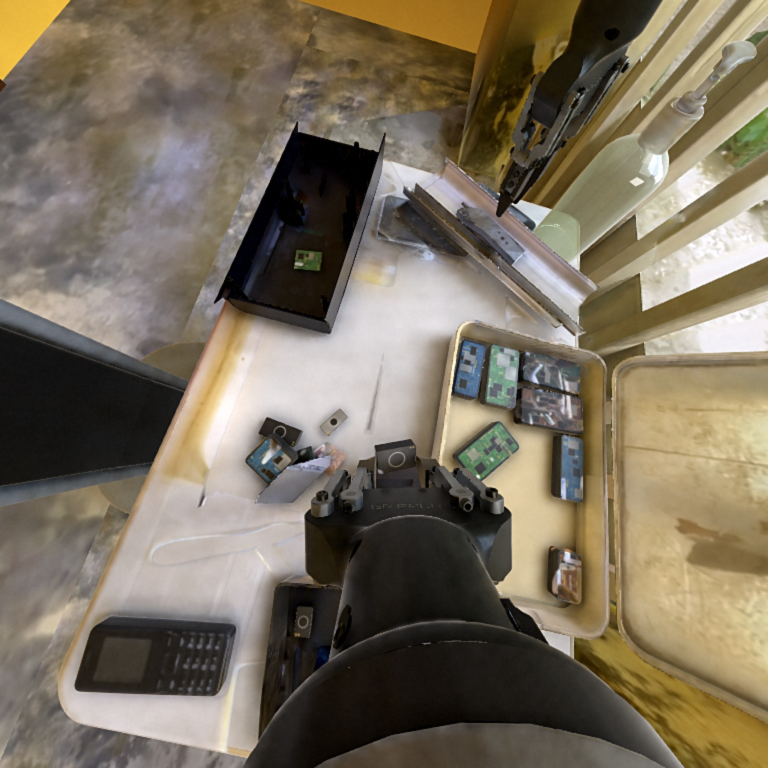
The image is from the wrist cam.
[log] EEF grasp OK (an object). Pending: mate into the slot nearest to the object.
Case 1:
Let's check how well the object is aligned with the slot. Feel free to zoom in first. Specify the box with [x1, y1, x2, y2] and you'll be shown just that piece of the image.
[350, 410, 450, 510]
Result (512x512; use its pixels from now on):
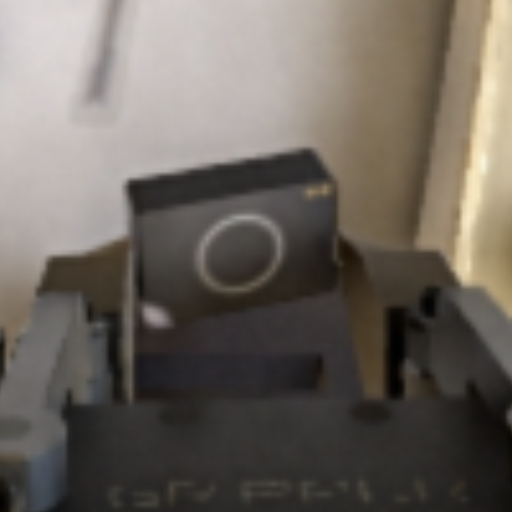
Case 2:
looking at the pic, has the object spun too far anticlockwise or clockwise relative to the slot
anticlockwise
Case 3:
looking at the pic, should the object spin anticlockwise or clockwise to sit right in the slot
clockwise
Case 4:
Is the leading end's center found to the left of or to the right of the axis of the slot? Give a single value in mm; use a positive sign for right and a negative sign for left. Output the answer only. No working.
0
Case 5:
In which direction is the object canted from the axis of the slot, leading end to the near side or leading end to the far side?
far side
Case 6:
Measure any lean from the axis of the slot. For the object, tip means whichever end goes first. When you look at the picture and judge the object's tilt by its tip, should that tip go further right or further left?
The tip should go further left.
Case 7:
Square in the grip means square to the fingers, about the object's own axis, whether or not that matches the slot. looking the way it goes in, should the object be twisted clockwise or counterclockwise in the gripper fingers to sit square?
clockwise
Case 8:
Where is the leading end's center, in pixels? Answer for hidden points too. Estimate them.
(233, 293)
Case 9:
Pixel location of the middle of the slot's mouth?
(227, 372)
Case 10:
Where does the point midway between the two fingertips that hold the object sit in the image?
(233, 243)
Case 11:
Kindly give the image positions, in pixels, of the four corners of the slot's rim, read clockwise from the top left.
(127, 353), (321, 354), (332, 391), (128, 390)
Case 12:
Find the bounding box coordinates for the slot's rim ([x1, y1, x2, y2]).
[127, 353, 332, 391]
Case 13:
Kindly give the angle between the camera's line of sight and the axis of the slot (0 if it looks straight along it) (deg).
57
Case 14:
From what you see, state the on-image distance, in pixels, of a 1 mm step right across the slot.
5.5
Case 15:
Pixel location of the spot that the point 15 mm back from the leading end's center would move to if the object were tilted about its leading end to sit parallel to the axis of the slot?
(238, 216)
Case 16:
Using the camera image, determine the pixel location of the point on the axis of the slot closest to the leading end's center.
(232, 292)
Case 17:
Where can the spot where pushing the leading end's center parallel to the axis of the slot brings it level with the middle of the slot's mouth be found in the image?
(228, 372)
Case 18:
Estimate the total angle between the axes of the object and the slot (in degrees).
9
